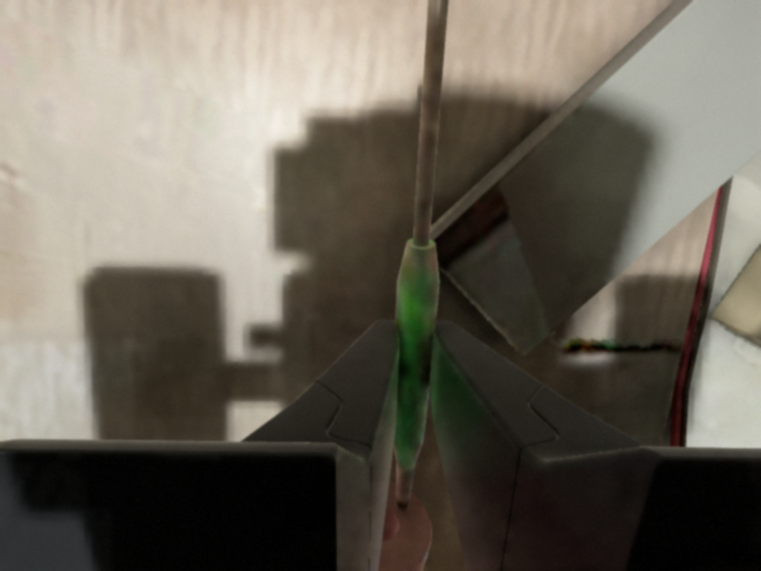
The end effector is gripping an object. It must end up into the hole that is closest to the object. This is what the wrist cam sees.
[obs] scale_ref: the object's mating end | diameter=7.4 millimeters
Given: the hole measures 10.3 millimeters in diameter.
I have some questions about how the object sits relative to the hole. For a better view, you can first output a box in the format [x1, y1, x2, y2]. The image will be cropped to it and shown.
[300, 410, 450, 560]
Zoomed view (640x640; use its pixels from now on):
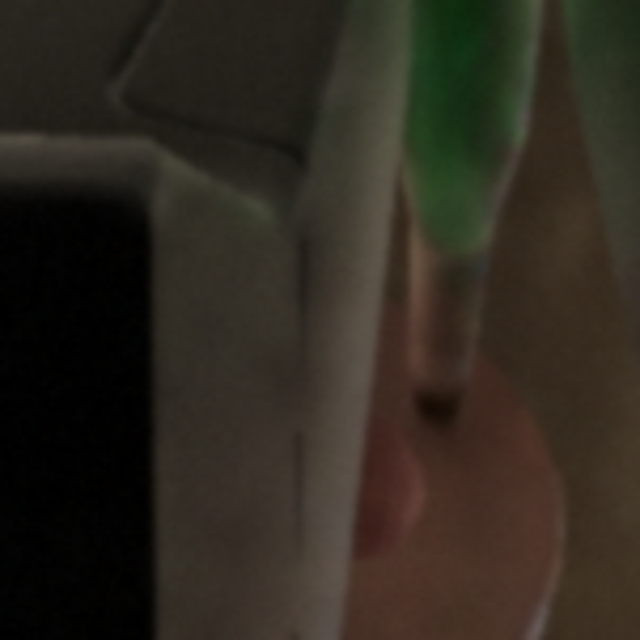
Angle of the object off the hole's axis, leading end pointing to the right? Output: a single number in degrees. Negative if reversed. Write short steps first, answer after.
Leading end at [437, 408]
20 mm back along its center line: [455, 154]
If it were straight, that would be at [501, 156]
The difference has a component of 45.2 px to the left
At about 19.07 px/mm, that's 45.2 / 19.07 = 2.4 mm
Its rear end leans asin(2.4 / 20) = 7° that way, so its leading end points to the right
Answer: +7
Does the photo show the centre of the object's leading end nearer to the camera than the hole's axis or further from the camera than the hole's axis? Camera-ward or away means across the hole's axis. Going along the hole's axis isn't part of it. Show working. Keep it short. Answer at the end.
Leading end at [437, 408], hole at [332, 477]
Gap along the axis ≈ 1.2 mm
Pushed straight in, it lands at [433, 422]
Its miss has a component of 81.1 px further from the camera
Scale that way ≈ 14.95 px/mm
Offset = 81.1 / 14.95 = 5.4 mm
Answer: Further
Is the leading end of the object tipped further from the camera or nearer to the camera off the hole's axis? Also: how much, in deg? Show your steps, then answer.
Leading end at [437, 408]
20 mm back along its center line: [455, 154]
If it were straight, that would be at [501, 156]
The difference has a component of 8.4 px nearer to the camera
At about 13.74 px/mm, that's 8.4 / 13.74 = 0.6 mm
Its rear end leans asin(0.6 / 20) = 2° that way, so its leading end points further from the camera
Answer: Further, 2°
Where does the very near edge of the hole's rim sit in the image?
[311, 557]
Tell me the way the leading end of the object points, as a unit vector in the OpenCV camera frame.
[-0.03, 0.87, 0.49]
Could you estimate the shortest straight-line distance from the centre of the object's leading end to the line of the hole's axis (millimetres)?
7.3 mm
